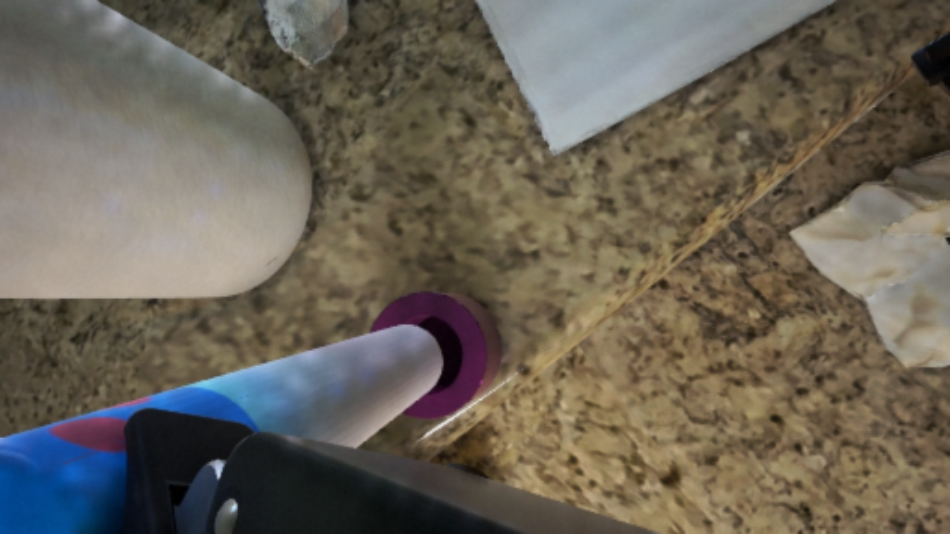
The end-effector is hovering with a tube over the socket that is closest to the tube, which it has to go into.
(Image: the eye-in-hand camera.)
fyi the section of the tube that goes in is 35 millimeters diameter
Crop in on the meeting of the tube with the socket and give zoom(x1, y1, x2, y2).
zoom(250, 270, 490, 510)
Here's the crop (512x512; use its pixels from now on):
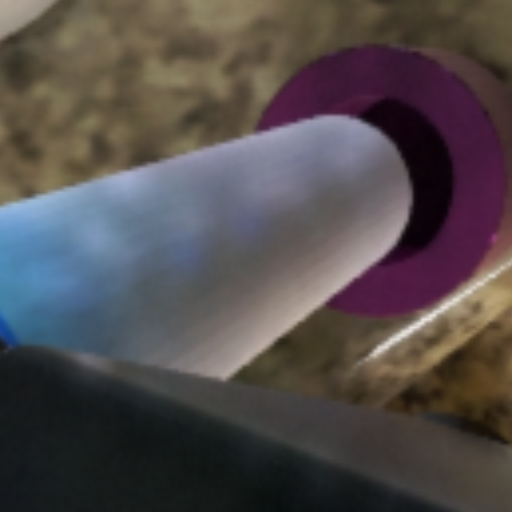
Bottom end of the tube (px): (337, 192)
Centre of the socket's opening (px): (373, 180)
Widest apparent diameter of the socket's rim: 171 px
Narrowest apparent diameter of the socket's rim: 159 px
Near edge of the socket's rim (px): (452, 158)
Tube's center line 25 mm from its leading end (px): (304, 210)
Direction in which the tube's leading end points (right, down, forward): [0.16, 0.00, 0.99]
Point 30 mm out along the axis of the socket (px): (332, 191)

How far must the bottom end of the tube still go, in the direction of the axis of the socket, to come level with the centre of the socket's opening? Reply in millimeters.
Hard to tell at this size: roughly 0 to 33 mm. A closer look would settle it.
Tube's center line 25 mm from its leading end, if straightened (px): (297, 203)
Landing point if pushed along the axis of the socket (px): (371, 182)

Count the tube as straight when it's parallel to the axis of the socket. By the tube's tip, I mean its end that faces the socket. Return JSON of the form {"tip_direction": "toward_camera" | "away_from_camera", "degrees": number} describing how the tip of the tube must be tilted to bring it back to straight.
{"tip_direction": "toward_camera", "degrees": 2}

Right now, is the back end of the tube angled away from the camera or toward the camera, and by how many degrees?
Toward the camera, 2 degrees

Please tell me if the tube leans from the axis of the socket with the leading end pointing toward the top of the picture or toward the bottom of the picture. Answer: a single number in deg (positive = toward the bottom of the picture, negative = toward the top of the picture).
-4

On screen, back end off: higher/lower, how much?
Lower, 4°
